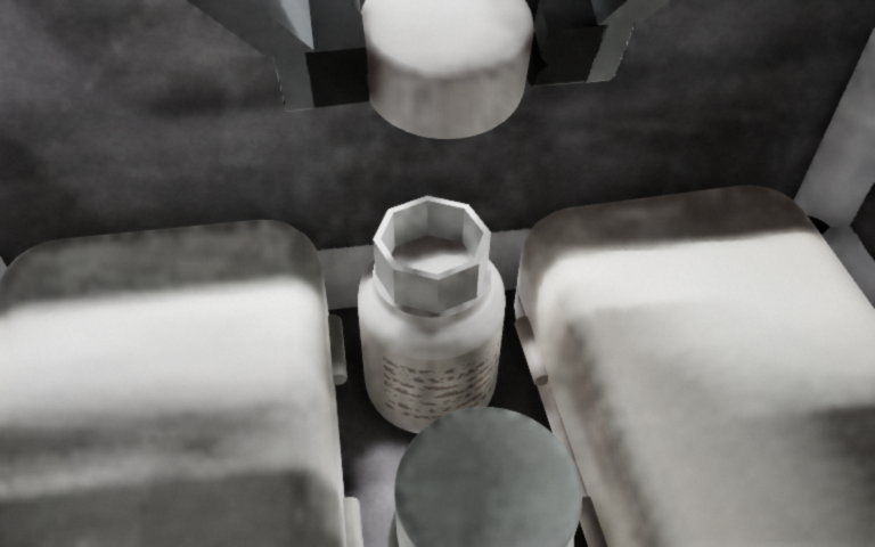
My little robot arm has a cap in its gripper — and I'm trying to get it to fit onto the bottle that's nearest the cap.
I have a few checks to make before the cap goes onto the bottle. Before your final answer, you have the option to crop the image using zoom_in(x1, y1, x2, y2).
zoom_in(190, 0, 690, 500)
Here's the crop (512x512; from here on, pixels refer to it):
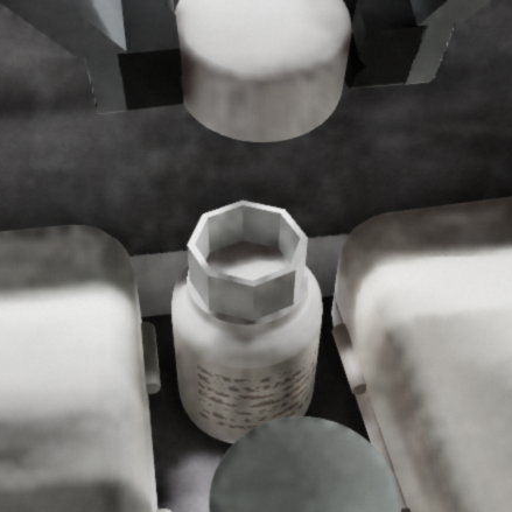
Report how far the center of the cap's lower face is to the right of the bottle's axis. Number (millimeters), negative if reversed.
1.7
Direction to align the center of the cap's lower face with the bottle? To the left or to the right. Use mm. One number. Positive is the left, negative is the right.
1.7
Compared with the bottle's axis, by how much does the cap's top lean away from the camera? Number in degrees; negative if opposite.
-9
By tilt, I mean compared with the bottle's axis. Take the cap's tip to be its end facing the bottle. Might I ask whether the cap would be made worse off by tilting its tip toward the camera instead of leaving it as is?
No
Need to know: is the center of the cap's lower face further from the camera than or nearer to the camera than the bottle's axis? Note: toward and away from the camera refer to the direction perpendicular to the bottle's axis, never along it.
further
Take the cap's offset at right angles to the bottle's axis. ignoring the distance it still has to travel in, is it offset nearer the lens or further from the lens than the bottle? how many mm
further from the lens, 7.6 mm
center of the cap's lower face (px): (259, 81)
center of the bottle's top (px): (247, 241)
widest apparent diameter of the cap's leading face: 166 px
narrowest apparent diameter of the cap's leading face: 118 px
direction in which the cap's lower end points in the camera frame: [-0.03, 0.54, 0.84]
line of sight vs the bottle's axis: 45 degrees
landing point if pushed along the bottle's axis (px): (256, 215)
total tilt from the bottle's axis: 10 degrees
